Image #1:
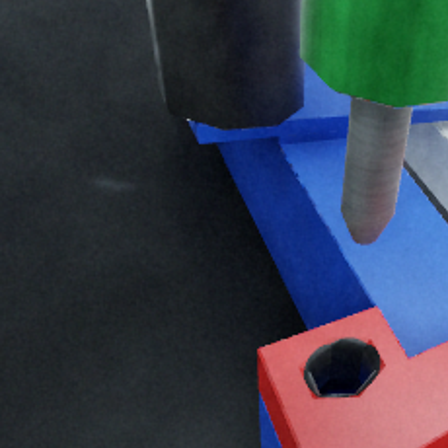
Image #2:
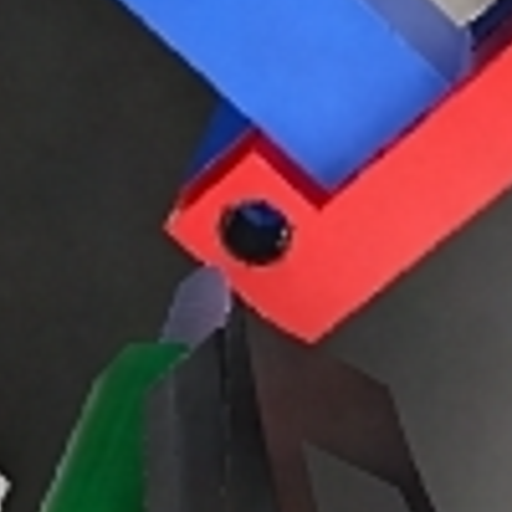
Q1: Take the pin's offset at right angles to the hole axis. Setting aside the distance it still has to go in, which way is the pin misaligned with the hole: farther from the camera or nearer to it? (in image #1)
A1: Farther
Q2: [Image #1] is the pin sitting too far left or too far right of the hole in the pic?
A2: too far right
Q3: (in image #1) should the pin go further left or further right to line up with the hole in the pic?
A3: further left
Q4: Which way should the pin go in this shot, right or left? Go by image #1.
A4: It should go left.
